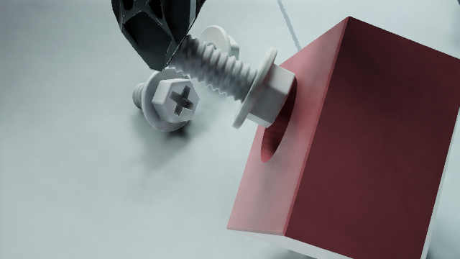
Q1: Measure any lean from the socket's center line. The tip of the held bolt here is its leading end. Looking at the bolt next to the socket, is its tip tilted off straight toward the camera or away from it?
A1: Its tip is tilted off toward the camera.

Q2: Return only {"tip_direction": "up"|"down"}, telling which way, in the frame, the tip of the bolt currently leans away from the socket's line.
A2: {"tip_direction": "down"}

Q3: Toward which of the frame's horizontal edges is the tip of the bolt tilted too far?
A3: Toward the bottom edge

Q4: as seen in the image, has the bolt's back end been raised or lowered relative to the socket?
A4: it's been raised.

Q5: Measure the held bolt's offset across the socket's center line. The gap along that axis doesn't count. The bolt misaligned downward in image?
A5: No

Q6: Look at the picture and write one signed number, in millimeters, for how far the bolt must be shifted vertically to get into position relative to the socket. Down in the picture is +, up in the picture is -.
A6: +7 mm

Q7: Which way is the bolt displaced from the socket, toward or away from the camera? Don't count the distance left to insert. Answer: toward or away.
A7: toward
